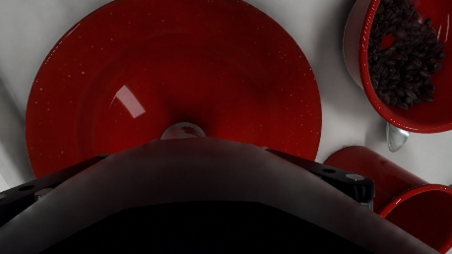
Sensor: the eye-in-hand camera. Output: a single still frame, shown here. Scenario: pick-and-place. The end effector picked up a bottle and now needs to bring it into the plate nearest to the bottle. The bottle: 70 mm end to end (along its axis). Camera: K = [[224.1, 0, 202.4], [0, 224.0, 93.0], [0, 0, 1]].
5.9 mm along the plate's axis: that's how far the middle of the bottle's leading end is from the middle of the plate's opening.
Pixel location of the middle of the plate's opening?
[185, 140]
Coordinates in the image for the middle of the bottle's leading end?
[183, 146]
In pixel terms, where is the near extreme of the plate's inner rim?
[174, 36]
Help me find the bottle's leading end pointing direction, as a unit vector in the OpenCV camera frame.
[-0.10, 0.00, 1.00]
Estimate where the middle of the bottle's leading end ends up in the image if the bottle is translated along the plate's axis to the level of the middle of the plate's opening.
[183, 143]
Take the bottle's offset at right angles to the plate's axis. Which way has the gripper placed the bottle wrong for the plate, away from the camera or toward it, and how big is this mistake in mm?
Away from the camera, 3.1 mm.
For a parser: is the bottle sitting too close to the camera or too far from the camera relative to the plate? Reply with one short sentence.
It is too far from the camera.
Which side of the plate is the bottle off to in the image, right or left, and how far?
Left, 2.5 mm
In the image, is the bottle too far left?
Yes
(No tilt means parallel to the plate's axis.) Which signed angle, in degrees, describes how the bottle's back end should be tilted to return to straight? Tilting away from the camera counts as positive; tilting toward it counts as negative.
+15°
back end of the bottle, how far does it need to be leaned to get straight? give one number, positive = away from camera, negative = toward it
+15°
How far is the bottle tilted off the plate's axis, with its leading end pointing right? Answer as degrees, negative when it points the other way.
1
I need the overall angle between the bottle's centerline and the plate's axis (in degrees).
15°
